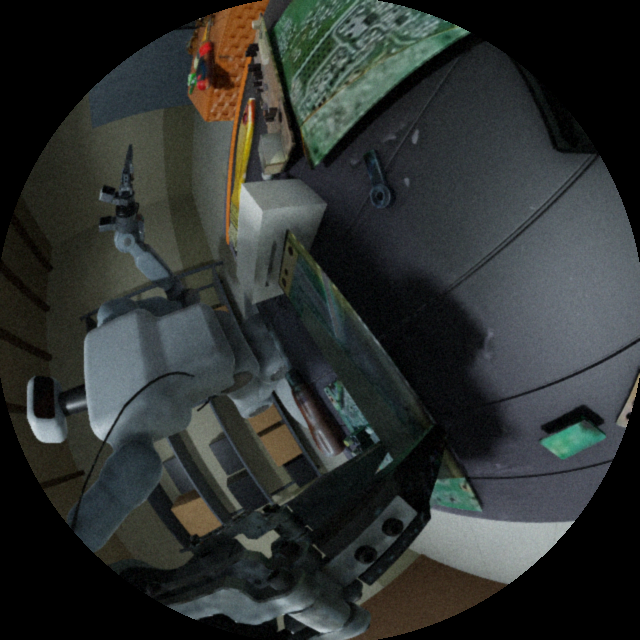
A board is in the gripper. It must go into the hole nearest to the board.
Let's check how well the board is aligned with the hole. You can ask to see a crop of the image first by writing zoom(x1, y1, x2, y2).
zoom(170, 150, 510, 490)
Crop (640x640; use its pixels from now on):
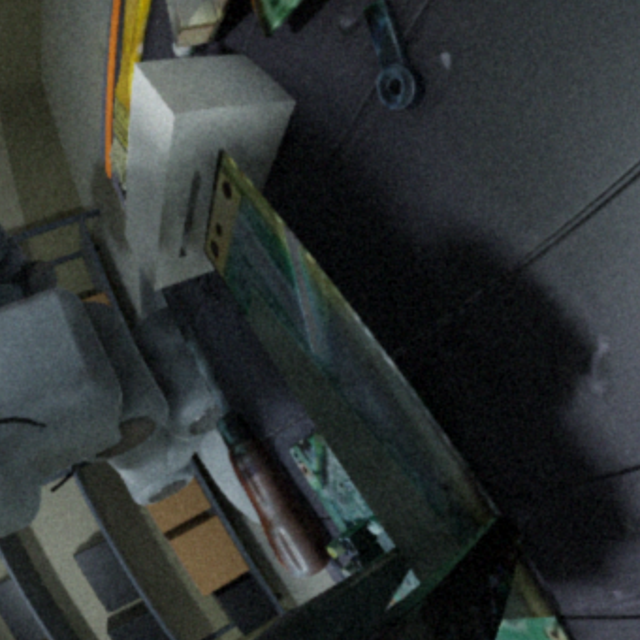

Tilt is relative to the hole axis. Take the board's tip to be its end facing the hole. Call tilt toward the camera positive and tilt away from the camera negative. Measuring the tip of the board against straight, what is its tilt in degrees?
-7°

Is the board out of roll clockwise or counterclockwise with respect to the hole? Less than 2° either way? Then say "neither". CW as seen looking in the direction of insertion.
neither

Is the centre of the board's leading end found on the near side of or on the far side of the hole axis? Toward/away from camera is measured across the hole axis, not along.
Near side

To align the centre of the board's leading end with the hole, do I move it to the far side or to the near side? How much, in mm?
Far side, 14 mm

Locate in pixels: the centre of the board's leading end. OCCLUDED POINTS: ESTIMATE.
x=211, y=203

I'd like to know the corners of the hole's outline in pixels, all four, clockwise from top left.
x=194, y=171, x=202, y=169, x=186, y=255, x=179, y=258

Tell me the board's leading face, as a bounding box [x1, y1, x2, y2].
[203, 147, 220, 250]

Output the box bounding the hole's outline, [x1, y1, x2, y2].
[179, 169, 202, 258]

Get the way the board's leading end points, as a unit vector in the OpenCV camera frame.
[-0.52, -0.76, 0.40]

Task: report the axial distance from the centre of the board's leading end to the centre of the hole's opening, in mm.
10 mm

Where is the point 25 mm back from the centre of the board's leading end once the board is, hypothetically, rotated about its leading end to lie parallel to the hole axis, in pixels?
x=247, y=257

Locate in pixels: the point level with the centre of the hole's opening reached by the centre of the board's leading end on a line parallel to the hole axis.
x=198, y=184
